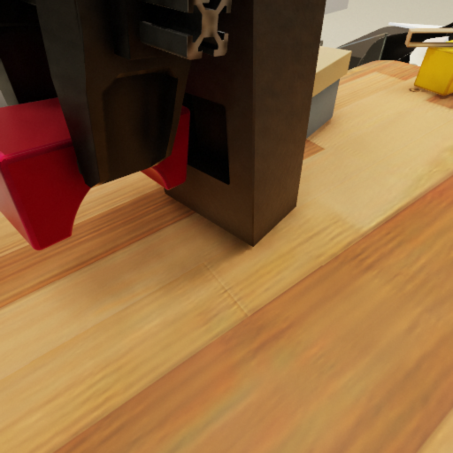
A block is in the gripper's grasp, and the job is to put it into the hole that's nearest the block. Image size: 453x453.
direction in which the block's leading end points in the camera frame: [0.65, -0.44, 0.63]
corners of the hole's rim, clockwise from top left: [165, 85], [225, 105], [230, 185], [179, 160]

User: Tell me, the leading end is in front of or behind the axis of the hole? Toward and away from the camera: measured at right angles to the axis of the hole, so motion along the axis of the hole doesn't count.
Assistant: behind

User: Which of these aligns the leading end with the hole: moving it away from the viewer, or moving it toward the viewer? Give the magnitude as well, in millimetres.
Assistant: 13 mm toward
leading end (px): [164, 134]
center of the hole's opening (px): [198, 137]

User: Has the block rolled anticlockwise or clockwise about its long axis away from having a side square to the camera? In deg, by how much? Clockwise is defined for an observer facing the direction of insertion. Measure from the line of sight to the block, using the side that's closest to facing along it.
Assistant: 32° clockwise

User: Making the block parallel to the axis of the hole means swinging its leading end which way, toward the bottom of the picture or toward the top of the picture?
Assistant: up

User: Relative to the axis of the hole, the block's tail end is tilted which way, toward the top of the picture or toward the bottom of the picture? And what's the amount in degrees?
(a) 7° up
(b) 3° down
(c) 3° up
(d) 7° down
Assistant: a
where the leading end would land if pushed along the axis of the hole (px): [174, 129]

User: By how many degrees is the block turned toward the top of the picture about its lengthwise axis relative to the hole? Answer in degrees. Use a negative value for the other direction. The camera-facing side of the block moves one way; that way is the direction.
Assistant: -6

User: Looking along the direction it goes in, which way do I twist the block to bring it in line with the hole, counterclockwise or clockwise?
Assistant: Twist it 6° counterclockwise.

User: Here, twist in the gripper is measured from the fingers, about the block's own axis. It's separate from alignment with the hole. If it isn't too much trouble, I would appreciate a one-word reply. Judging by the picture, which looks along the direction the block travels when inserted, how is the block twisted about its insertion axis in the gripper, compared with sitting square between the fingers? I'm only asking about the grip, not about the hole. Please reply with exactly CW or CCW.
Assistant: CW

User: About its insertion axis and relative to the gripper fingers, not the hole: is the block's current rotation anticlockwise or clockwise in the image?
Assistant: clockwise

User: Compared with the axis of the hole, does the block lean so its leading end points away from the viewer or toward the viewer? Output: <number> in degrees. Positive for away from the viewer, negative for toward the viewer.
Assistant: 7

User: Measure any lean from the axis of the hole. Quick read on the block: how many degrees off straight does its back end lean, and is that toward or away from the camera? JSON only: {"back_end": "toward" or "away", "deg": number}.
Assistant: {"back_end": "toward", "deg": 7}
